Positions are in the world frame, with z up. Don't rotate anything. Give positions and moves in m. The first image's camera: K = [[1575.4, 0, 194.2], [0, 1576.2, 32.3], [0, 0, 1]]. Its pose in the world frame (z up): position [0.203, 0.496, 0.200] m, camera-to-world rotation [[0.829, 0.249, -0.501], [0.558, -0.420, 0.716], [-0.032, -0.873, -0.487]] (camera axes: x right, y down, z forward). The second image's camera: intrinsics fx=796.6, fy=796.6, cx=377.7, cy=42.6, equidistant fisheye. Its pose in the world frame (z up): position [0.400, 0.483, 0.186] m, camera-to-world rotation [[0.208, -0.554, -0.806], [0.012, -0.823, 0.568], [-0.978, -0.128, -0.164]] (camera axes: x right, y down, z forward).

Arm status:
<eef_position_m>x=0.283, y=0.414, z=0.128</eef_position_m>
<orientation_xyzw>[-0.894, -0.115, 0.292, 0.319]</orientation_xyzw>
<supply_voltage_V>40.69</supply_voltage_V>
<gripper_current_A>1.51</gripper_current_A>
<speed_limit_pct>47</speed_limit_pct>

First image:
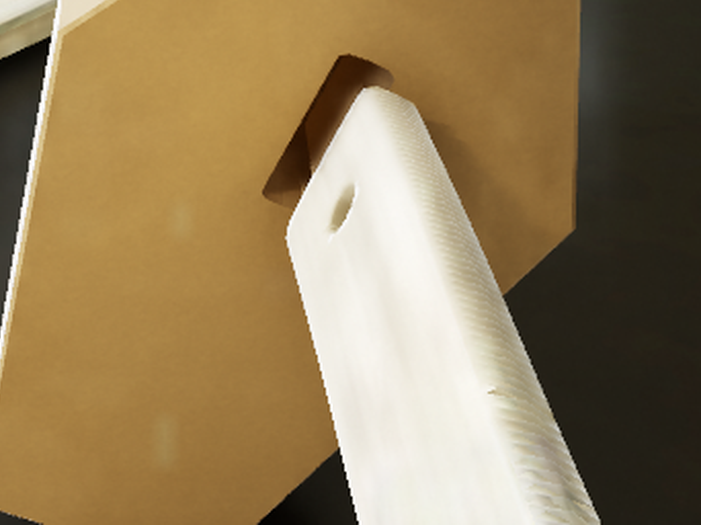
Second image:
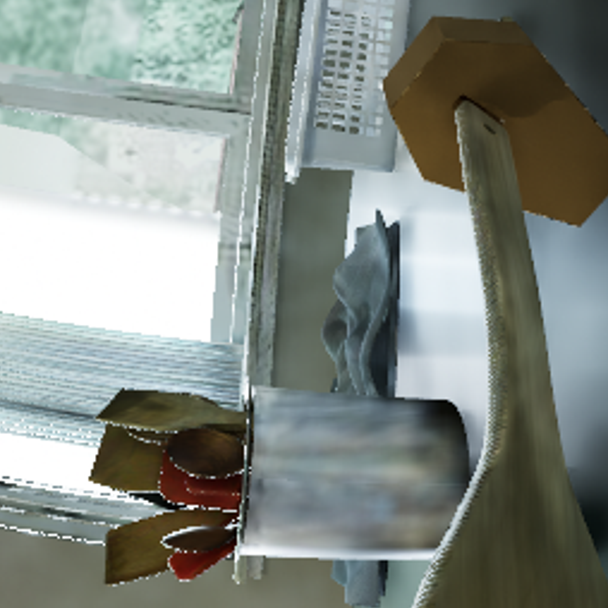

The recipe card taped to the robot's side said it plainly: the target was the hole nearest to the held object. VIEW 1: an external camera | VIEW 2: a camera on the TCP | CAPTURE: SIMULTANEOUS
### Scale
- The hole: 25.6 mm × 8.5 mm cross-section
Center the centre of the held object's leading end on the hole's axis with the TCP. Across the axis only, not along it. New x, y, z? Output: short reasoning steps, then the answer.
Now at x=0.283, y=0.414, z=0.128
Move by x=-0.002, y=-0.001, z=-0.001
x: 0.283 - 0.002 = 0.281
y: 0.414 - 0.001 = 0.413
z: 0.128 - 0.001 = 0.127
So: x=0.281, y=0.413, z=0.127

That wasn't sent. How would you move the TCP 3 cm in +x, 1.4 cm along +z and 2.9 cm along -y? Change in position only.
x=0.030, y=-0.029, z=0.014
